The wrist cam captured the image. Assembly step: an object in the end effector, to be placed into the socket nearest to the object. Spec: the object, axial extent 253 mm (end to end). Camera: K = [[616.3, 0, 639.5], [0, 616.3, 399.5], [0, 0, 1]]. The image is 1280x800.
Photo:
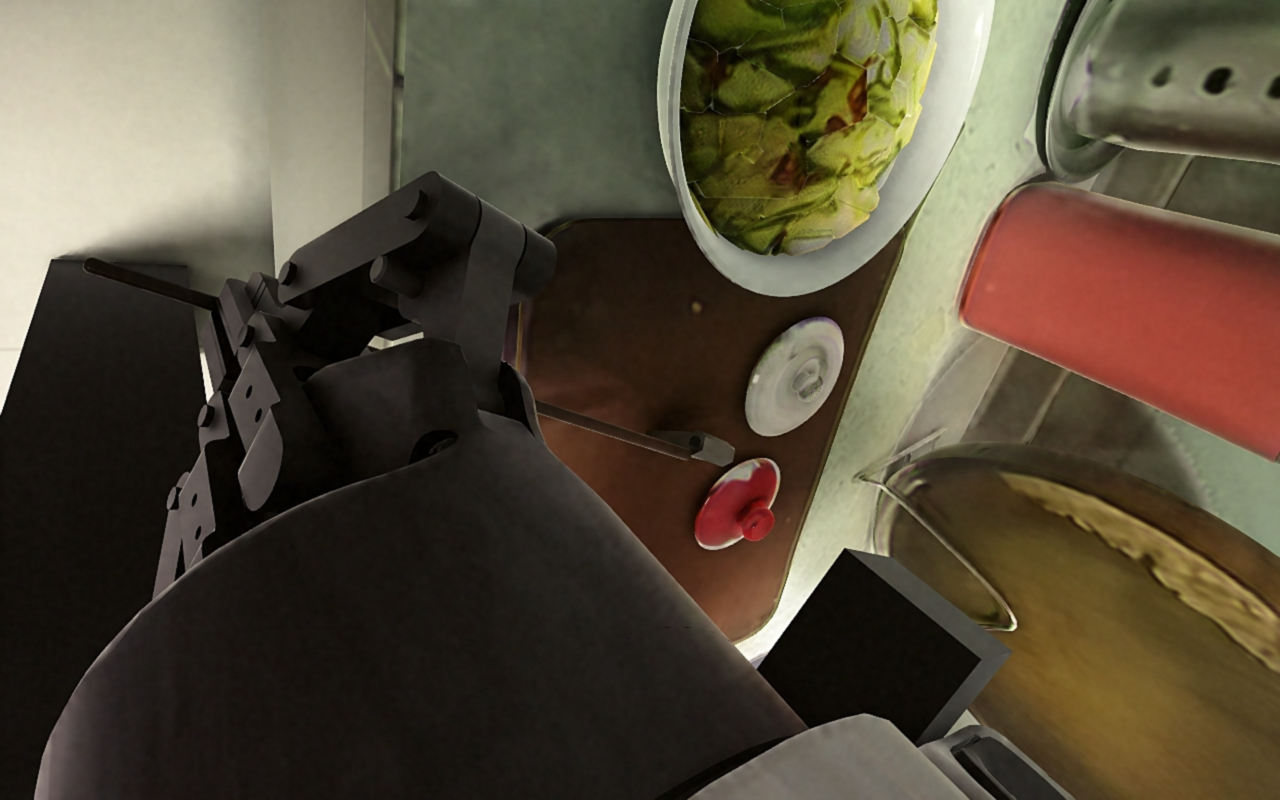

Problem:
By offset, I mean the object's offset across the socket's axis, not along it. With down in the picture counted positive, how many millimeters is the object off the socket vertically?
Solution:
8 mm
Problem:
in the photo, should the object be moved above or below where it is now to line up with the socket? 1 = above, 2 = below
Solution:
1
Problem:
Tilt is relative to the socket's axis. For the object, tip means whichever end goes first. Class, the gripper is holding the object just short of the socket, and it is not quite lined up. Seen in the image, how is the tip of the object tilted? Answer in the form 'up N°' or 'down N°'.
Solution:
up 2°
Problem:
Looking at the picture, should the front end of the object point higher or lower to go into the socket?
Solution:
lower
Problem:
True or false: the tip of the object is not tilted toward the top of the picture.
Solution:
False
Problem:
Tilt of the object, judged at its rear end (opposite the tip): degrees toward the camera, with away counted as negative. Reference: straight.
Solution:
3°
